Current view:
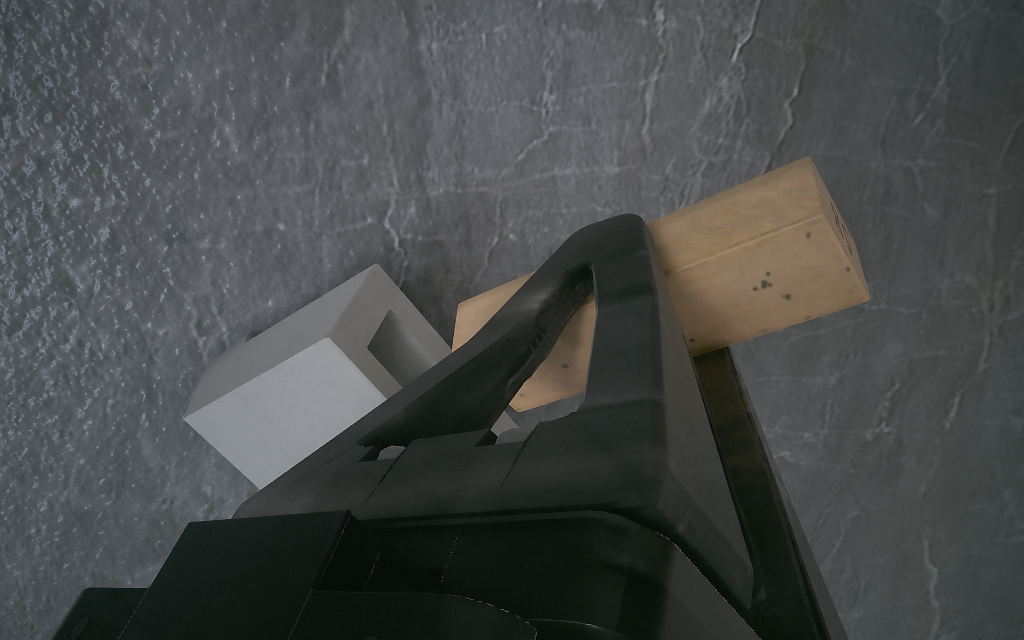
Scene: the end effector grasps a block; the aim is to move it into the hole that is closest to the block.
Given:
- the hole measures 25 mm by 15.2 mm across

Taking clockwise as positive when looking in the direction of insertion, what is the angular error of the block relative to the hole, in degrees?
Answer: -17°

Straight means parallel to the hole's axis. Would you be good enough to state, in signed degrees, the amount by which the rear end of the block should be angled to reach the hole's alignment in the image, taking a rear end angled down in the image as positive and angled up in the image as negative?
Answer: -4°

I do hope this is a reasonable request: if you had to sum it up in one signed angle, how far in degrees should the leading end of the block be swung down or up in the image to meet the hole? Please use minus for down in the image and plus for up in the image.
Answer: -4°

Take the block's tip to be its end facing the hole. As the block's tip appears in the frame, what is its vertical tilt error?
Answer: Tip tilted up

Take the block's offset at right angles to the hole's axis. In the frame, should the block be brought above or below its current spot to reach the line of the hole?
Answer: Above

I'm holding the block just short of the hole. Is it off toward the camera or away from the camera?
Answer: It's off away from the camera.

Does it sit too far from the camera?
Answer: Yes.

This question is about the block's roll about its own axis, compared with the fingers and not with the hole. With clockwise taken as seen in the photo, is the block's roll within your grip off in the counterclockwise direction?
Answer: Yes

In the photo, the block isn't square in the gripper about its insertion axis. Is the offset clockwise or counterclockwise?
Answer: Counterclockwise

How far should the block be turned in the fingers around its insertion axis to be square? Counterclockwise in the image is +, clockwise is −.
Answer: -8°
